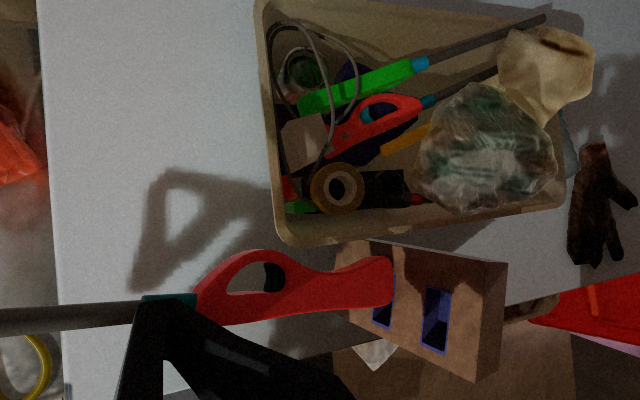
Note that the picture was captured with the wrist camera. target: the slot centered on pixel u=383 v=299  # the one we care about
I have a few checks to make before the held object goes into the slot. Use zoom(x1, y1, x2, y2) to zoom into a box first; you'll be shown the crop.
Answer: zoom(250, 160, 460, 370)
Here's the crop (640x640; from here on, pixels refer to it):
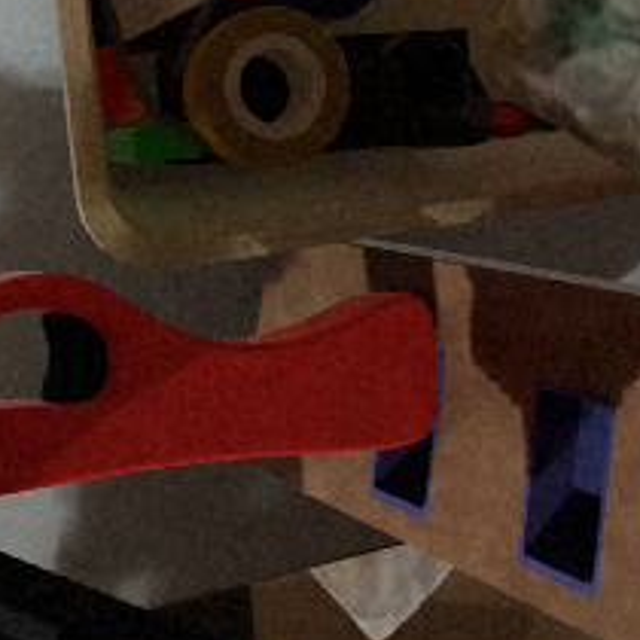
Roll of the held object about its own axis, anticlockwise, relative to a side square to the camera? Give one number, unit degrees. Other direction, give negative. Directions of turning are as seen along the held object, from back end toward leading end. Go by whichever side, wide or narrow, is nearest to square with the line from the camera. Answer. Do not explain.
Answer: -6
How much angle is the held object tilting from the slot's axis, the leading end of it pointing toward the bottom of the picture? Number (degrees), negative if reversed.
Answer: -1
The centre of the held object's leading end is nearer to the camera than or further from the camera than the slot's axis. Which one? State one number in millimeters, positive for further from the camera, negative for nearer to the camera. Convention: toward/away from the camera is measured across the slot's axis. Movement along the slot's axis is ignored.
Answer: -5
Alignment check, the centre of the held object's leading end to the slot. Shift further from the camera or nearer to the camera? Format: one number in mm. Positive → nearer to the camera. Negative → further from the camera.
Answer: -5
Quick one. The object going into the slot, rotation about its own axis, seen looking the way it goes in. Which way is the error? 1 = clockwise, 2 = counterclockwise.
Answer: 2
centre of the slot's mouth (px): [406, 424]
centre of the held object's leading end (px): [415, 364]
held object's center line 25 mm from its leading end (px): [351, 367]
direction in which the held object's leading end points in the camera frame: [0.76, 0.14, 0.64]
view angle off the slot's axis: 38 deg
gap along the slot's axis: 0 mm
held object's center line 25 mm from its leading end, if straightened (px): [350, 366]
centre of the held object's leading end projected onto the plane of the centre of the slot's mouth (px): [416, 364]
